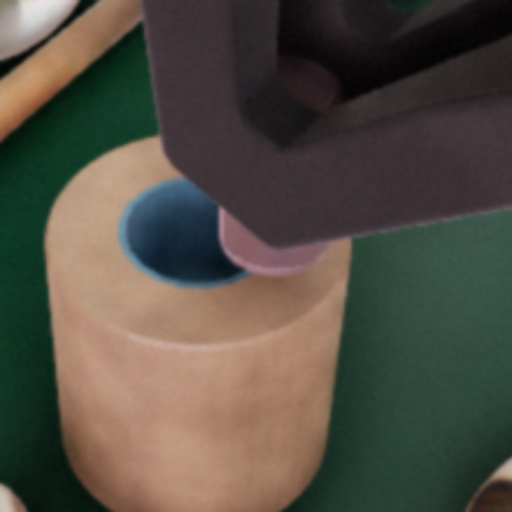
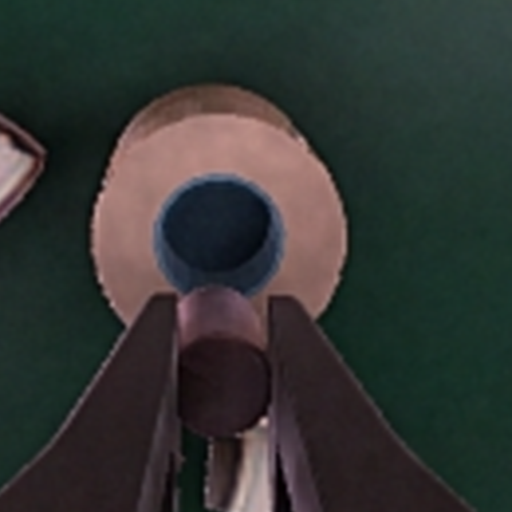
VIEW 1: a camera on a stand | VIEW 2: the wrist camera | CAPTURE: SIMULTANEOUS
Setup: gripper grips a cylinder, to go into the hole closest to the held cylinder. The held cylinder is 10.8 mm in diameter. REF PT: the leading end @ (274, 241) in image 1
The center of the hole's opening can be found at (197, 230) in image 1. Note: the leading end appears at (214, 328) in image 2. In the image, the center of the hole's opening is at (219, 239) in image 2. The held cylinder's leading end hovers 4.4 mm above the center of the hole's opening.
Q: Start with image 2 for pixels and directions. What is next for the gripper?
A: Shift the cylinder 1.9 mm right and 9.4 mm towards the camera. Then push it straight in.
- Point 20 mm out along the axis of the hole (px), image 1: (200, 76)
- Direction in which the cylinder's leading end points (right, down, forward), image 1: [0.04, 0.74, 0.67]
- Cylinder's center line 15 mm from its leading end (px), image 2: (219, 374)
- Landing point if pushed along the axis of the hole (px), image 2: (213, 316)
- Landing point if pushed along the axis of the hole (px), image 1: (272, 273)
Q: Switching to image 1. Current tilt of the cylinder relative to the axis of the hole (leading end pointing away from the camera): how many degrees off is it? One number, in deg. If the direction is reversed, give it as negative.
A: -1
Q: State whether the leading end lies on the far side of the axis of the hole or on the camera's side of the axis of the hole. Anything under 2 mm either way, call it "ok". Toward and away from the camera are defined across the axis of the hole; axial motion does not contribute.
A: Camera's side
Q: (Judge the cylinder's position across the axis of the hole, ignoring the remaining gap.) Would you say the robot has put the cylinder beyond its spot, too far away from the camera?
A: No
